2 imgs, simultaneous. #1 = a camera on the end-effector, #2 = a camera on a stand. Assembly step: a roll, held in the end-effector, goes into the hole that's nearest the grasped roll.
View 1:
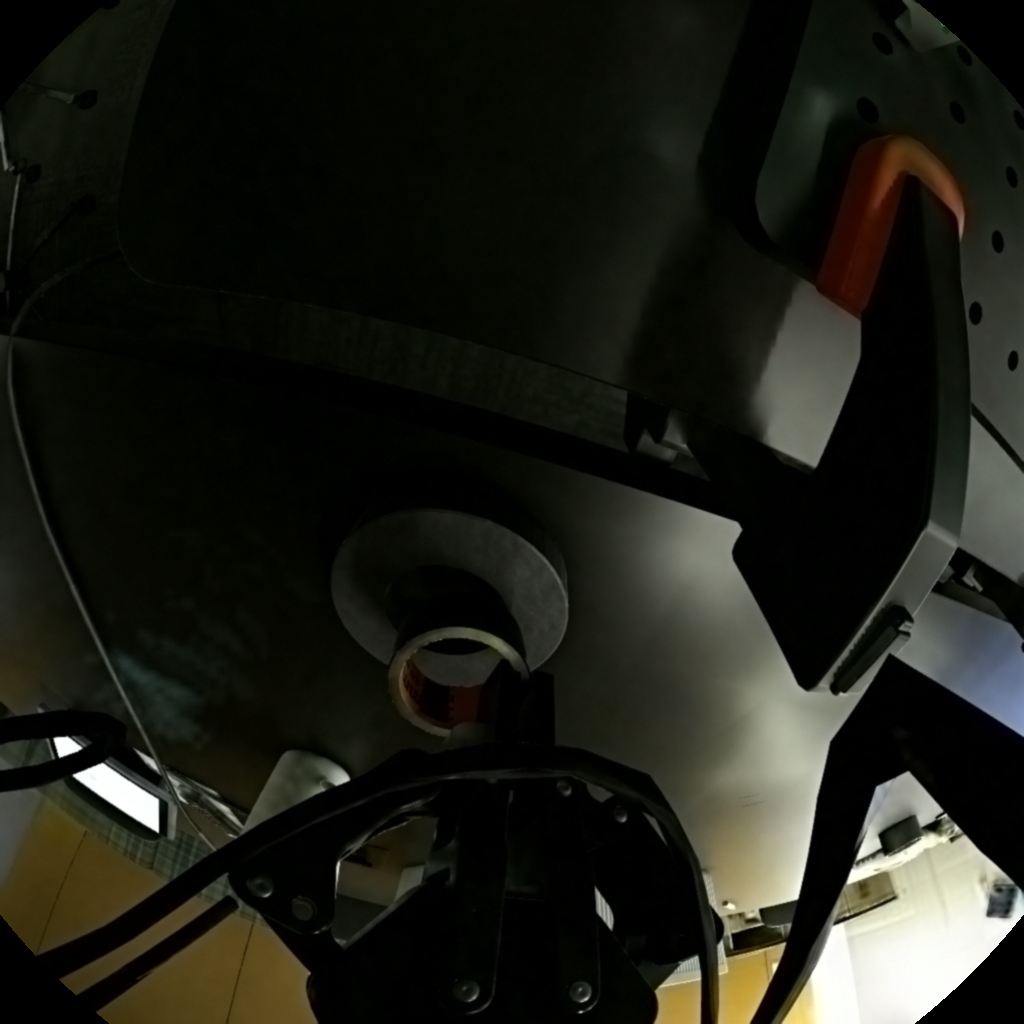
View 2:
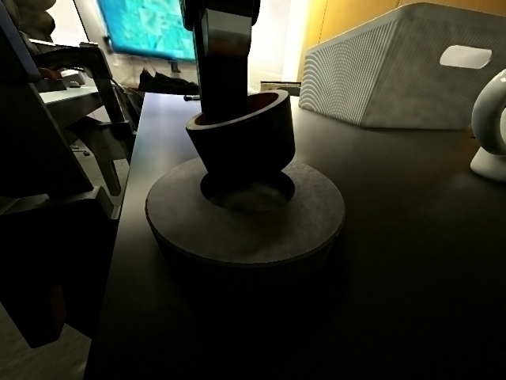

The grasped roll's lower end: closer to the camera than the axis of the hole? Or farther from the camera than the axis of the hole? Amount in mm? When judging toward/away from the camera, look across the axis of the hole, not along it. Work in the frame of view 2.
9.9 mm farther

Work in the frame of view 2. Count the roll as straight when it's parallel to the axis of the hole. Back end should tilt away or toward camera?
away

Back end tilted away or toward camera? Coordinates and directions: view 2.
toward

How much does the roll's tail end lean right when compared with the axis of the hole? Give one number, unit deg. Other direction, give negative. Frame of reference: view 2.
-18
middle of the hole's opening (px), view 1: [444, 614]
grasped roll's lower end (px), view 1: [459, 646]
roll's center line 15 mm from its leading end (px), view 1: [458, 669]
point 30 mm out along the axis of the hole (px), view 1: [429, 676]
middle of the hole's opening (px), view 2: [248, 181]
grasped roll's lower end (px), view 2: [250, 157]
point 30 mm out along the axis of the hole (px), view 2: [250, 119]
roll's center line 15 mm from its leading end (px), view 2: [242, 130]
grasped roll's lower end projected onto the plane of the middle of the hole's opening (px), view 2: [249, 172]
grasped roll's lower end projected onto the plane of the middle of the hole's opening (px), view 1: [463, 629]

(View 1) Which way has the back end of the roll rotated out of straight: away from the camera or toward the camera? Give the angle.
Toward the camera, 19°
